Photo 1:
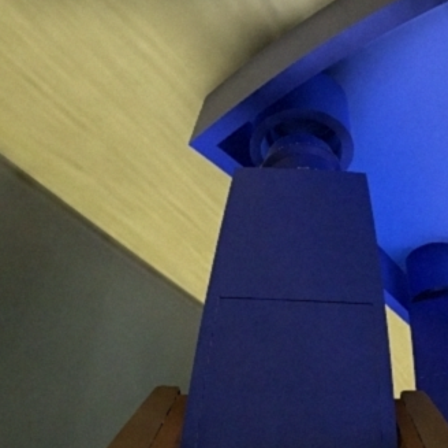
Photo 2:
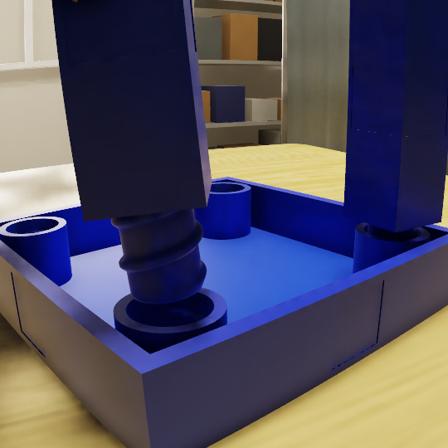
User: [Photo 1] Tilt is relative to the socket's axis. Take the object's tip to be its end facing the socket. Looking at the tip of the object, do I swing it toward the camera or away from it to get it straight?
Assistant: Toward
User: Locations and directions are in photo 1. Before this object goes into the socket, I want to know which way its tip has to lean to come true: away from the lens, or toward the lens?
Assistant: Toward the lens
